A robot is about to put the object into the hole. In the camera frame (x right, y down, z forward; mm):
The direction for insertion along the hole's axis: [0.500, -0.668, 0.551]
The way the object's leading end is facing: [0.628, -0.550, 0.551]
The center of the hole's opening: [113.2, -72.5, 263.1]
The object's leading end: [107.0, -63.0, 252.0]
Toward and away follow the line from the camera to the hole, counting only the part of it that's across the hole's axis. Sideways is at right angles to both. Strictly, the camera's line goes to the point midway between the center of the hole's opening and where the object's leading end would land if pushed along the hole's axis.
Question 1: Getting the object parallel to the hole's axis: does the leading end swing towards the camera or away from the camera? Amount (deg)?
4° towards
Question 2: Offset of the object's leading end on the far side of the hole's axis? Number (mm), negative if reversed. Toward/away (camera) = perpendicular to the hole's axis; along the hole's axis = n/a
-2.7
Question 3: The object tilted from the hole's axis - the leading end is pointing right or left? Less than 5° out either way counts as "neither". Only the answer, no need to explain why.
right
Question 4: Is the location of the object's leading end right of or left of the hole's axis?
right
